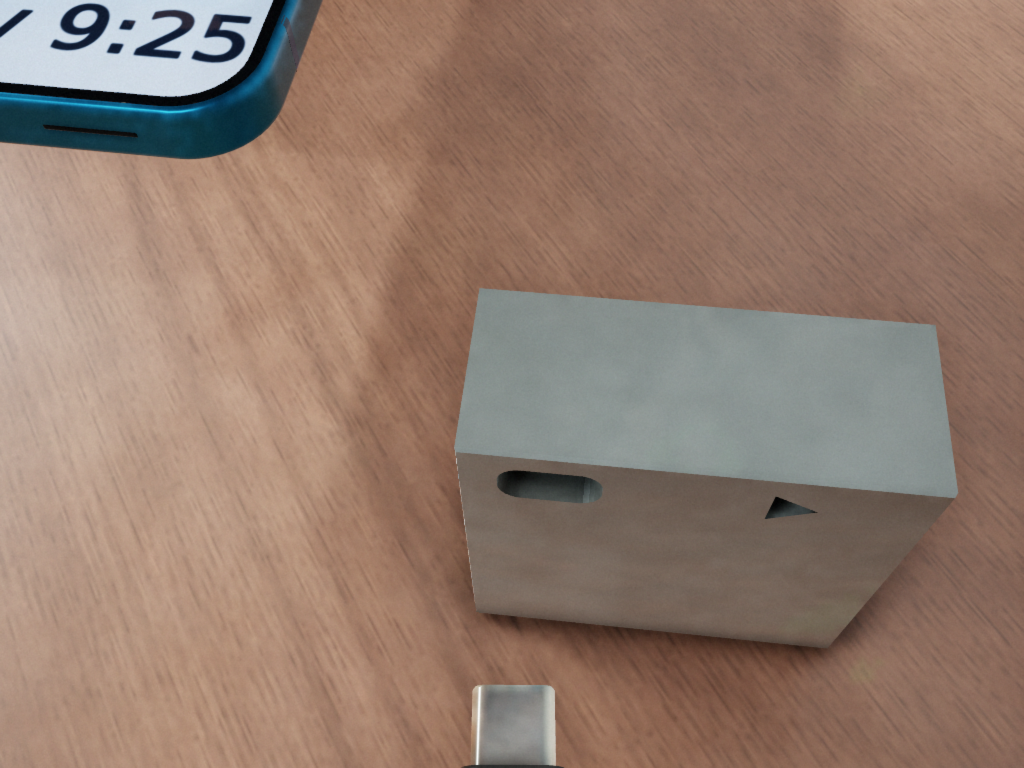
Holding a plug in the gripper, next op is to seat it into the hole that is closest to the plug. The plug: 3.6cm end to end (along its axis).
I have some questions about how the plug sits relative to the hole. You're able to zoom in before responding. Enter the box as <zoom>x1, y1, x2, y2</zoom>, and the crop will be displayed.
<zoom>350, 368, 750, 768</zoom>
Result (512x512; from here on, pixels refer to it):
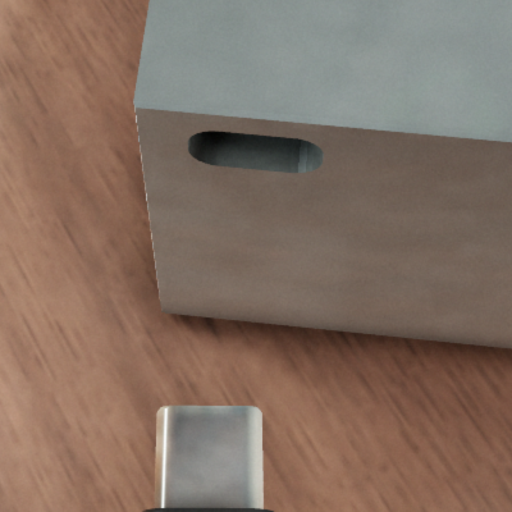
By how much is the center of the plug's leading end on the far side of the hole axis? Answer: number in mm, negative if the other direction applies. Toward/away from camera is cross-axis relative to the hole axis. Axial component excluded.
0
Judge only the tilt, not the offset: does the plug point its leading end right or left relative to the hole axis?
Left
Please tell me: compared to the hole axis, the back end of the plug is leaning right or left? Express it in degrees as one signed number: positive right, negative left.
6
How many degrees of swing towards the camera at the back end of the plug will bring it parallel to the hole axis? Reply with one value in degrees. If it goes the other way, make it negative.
-1
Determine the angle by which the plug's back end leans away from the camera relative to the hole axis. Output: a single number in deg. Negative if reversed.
-1
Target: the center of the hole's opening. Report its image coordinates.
x=255, y=152
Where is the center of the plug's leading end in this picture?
x=209, y=409
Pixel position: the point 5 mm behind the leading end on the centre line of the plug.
x=209, y=474
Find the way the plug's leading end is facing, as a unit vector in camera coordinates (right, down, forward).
[0.01, -0.85, 0.53]
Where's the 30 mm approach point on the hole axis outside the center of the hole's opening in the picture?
x=219, y=507
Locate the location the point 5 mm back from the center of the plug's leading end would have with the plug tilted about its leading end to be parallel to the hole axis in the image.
x=202, y=474
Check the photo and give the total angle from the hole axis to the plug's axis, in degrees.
6 degrees
